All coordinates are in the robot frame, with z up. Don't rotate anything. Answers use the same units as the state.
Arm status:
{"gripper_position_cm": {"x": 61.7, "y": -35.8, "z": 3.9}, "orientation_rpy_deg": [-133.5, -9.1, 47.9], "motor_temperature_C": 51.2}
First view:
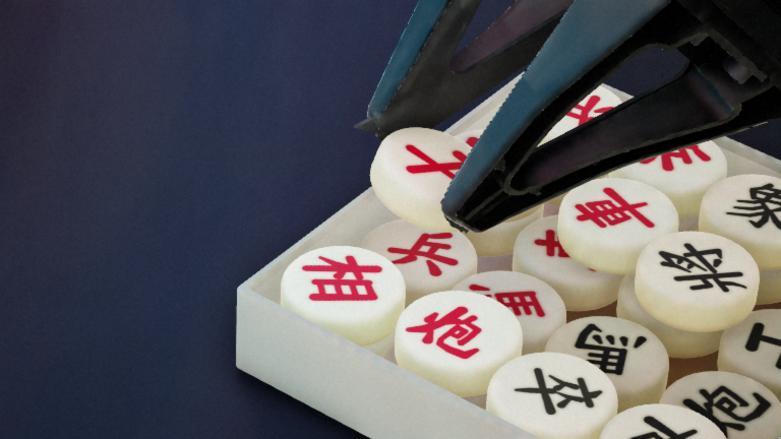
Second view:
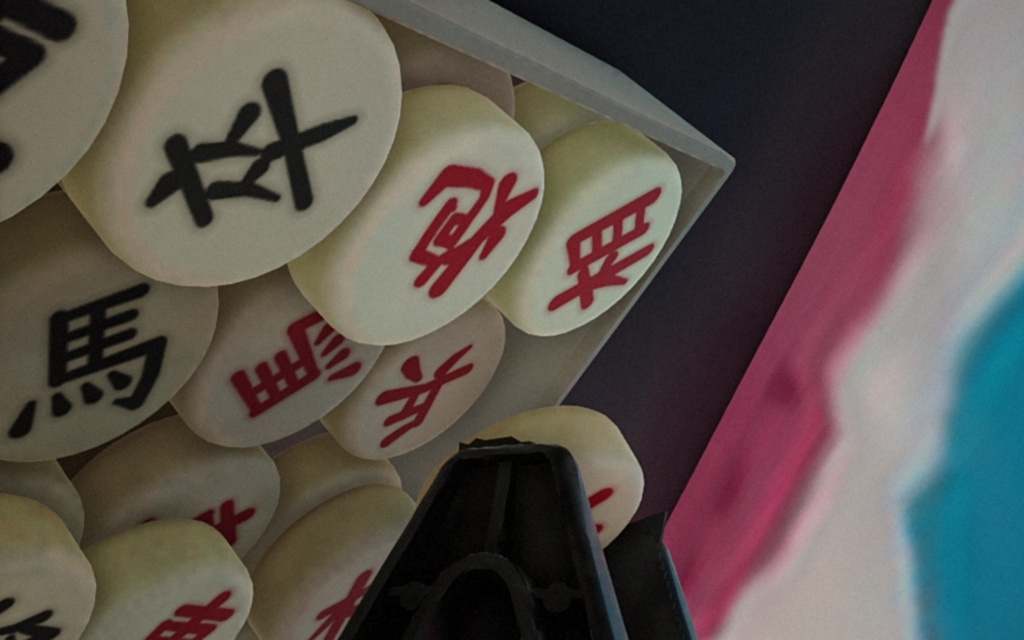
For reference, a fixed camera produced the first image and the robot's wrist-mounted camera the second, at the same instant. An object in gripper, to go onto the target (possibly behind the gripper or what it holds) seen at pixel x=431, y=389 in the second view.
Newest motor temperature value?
51.2 C
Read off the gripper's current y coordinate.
-35.8 cm
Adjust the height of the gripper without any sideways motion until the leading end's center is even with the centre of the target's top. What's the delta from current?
{"x": 0.0, "y": 0.0, "z": -1.7}
